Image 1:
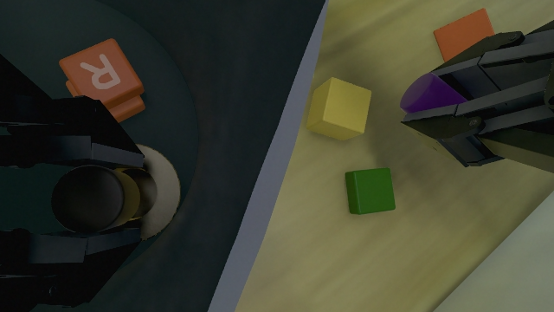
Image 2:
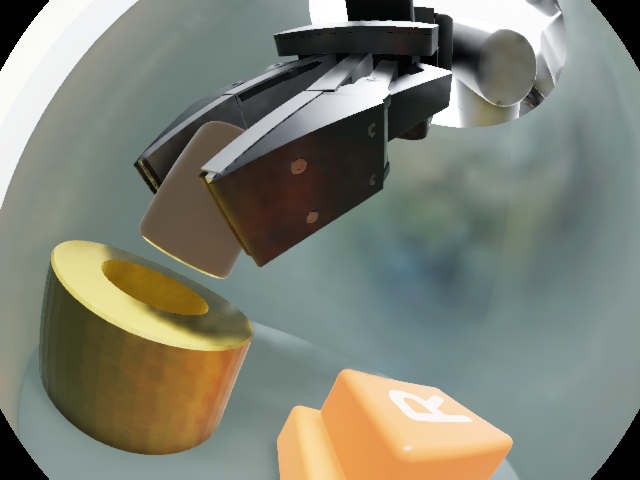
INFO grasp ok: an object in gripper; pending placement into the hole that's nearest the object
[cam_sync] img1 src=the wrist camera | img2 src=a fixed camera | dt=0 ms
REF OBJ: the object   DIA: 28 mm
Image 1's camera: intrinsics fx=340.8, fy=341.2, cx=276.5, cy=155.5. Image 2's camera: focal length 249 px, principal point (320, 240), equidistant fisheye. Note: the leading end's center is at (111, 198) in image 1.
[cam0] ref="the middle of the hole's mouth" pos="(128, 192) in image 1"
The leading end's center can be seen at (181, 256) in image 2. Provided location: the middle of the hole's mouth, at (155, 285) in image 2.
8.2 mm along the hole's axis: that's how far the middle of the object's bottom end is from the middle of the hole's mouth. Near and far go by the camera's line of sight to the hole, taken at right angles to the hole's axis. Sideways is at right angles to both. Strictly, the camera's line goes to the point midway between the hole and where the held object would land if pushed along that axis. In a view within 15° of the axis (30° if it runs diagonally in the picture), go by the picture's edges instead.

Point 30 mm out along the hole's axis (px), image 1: (119, 192)
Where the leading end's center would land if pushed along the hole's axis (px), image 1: (114, 198)

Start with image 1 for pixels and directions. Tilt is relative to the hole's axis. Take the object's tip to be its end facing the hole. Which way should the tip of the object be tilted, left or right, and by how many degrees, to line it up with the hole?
Left, 5 degrees

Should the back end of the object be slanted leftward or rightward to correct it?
It should be slanted rightward.
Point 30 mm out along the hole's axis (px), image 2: (205, 171)
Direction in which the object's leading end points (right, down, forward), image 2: [-0.42, 0.88, -0.22]
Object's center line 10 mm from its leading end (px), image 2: (198, 223)
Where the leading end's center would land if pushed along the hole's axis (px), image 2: (170, 284)

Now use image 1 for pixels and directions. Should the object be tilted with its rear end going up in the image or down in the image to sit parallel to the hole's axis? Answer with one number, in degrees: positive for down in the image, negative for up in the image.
0
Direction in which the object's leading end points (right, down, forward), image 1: [-0.19, 0.12, 0.97]

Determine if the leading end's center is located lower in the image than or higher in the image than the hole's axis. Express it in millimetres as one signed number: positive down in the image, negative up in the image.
3

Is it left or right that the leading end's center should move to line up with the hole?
Right
